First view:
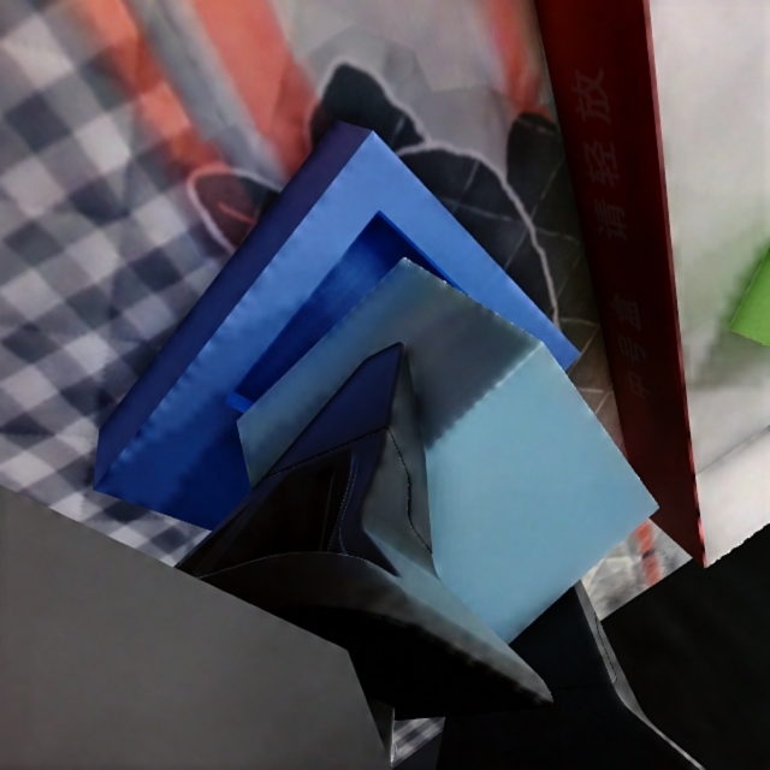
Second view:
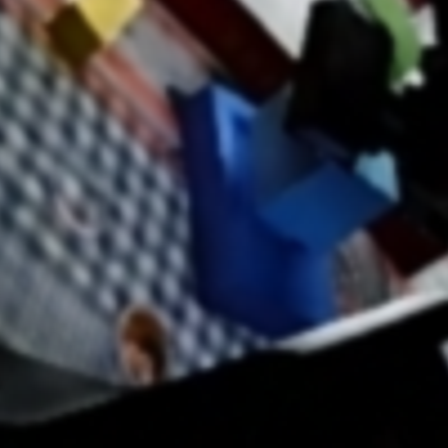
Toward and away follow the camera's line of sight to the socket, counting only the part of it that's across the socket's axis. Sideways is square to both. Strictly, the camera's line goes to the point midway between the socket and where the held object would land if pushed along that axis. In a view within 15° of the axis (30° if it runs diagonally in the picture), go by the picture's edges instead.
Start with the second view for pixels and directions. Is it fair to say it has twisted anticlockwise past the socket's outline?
No
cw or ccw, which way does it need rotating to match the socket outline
ccw
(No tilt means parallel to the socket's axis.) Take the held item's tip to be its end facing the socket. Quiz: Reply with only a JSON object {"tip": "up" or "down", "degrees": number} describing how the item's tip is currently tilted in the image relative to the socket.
{"tip": "down", "degrees": 3.3}
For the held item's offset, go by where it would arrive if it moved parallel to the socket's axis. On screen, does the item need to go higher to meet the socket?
Yes
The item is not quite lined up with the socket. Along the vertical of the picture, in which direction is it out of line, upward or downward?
Downward
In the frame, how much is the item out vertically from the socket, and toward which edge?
8 mm, toward the bottom edge
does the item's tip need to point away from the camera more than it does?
no
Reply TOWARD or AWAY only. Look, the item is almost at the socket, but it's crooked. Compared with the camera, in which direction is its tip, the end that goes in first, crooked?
AWAY
